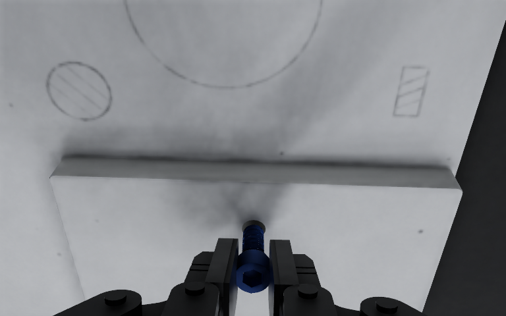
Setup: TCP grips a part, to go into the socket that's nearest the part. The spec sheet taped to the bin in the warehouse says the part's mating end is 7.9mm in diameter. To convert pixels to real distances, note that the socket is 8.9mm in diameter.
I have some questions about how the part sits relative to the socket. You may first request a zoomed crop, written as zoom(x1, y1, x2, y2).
zoom(200, 216, 300, 316)
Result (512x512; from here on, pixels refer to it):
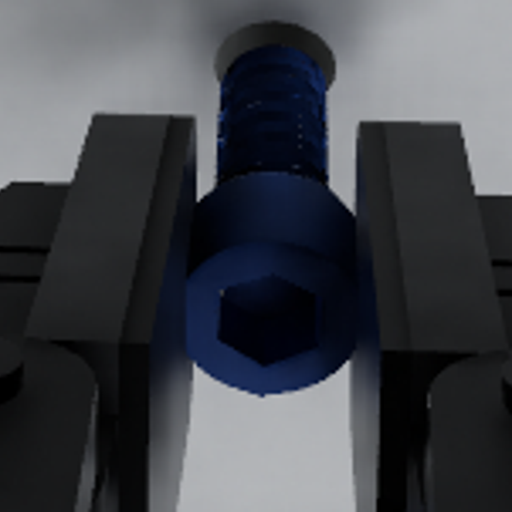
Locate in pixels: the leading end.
(273, 85)
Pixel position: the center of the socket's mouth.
(274, 68)
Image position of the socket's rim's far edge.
(272, 111)
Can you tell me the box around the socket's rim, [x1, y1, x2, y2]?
[215, 23, 334, 111]
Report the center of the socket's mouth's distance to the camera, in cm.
17.9 cm
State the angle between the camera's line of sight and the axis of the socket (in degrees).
43 degrees
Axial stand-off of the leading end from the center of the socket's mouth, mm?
1.9 mm
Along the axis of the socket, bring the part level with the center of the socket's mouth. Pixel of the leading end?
(274, 68)
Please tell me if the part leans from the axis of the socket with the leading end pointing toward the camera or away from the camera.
away
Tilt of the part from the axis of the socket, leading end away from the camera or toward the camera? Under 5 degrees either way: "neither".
away
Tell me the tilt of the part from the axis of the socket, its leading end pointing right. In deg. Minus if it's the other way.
-1
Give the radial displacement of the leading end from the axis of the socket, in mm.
0.1 mm
